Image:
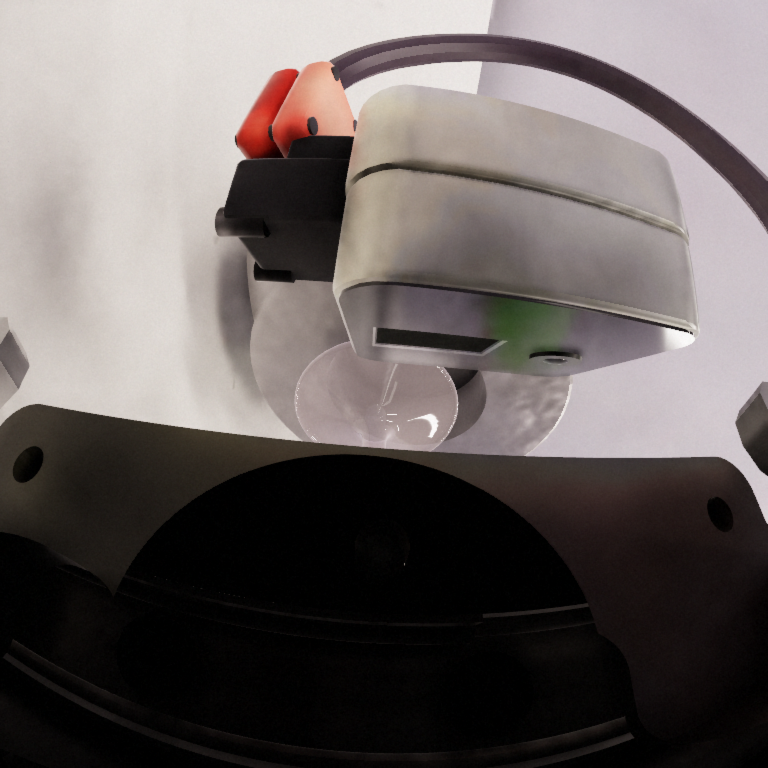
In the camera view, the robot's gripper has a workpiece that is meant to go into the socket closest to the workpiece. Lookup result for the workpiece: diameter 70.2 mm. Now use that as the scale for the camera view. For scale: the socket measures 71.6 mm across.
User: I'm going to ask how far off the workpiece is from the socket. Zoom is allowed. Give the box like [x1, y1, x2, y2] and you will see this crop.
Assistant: [170, 280, 490, 600]
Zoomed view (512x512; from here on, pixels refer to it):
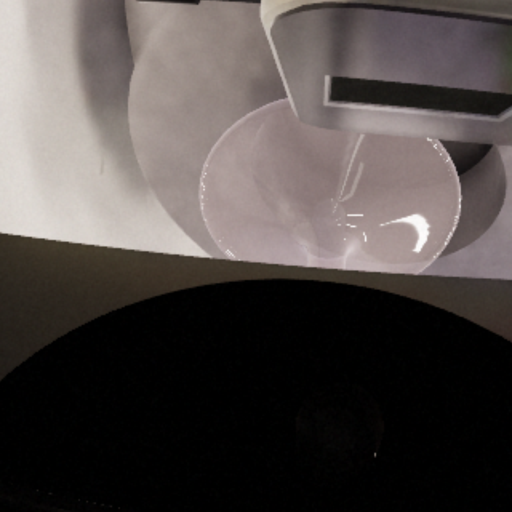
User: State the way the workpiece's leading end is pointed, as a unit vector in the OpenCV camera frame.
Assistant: [0.02, -0.60, 0.80]
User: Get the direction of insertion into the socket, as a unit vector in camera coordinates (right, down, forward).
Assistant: [0.17, -0.69, 0.70]
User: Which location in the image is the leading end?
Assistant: [329, 203]
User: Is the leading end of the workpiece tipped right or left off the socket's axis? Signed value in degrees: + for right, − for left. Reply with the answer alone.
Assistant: -7
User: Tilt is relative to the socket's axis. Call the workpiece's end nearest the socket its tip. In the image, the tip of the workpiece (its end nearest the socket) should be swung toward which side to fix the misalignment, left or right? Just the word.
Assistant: right
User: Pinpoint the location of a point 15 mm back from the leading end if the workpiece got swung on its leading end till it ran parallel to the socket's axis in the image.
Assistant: [318, 247]
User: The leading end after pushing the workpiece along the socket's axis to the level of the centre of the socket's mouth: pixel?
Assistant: [335, 180]
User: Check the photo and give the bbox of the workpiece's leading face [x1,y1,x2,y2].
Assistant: [201, 91, 459, 289]
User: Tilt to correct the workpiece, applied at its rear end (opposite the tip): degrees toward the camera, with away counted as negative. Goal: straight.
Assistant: -9°
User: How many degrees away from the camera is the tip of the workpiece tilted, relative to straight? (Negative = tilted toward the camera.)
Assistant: 9°
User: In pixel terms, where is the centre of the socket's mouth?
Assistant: [376, 185]
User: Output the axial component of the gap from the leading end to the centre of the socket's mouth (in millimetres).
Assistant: 8.8 mm
